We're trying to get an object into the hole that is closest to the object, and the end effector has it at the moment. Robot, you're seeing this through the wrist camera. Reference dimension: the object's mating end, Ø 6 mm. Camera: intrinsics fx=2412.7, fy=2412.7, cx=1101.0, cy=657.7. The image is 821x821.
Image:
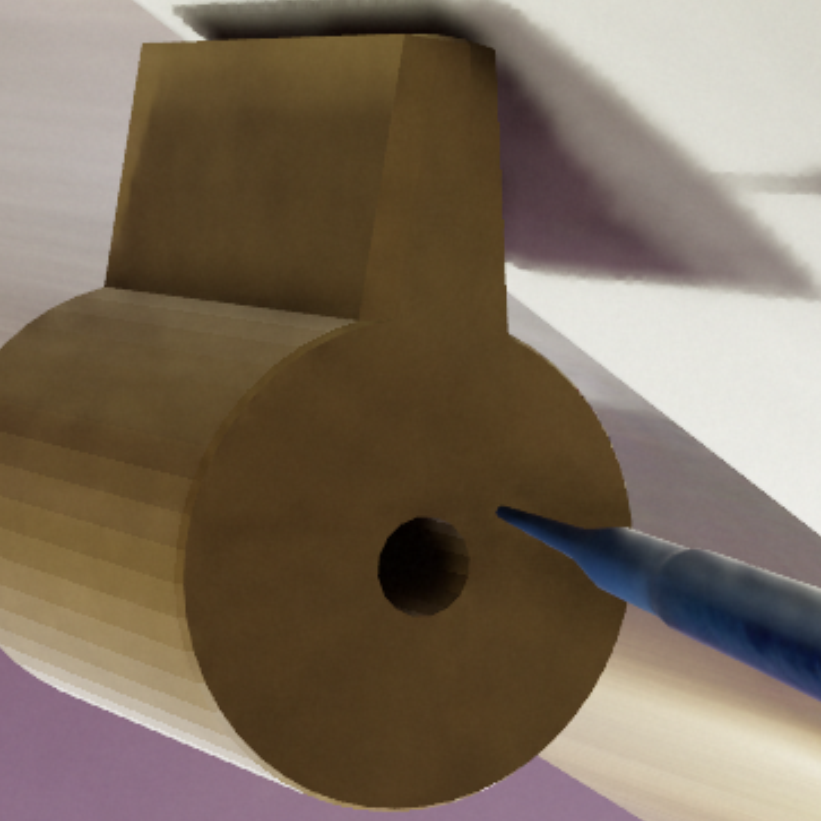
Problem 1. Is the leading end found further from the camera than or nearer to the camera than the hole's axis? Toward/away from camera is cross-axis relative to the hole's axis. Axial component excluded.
further

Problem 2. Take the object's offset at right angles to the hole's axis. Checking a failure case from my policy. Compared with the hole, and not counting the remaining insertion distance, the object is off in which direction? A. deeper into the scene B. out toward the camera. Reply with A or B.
A

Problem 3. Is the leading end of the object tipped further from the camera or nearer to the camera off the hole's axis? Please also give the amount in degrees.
further, 2°

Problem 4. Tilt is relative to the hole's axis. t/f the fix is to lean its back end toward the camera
false

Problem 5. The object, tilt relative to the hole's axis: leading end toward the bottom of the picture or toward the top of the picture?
up

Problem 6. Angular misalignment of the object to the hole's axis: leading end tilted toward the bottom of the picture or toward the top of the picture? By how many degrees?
up, 5°

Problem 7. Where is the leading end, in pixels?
(502, 511)

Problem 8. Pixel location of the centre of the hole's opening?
(424, 566)

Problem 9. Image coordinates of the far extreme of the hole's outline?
(468, 577)

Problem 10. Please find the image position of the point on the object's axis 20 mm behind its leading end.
(640, 569)

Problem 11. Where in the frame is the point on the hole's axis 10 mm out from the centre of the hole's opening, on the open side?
(494, 585)

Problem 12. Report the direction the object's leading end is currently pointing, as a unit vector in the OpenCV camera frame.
[-0.66, -0.24, 0.71]

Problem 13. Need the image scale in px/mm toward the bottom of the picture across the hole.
13.4

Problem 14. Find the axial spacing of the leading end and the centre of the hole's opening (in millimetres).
1.9 mm

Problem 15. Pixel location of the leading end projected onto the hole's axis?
(437, 570)

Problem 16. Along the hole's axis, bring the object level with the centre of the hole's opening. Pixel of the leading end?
(488, 508)
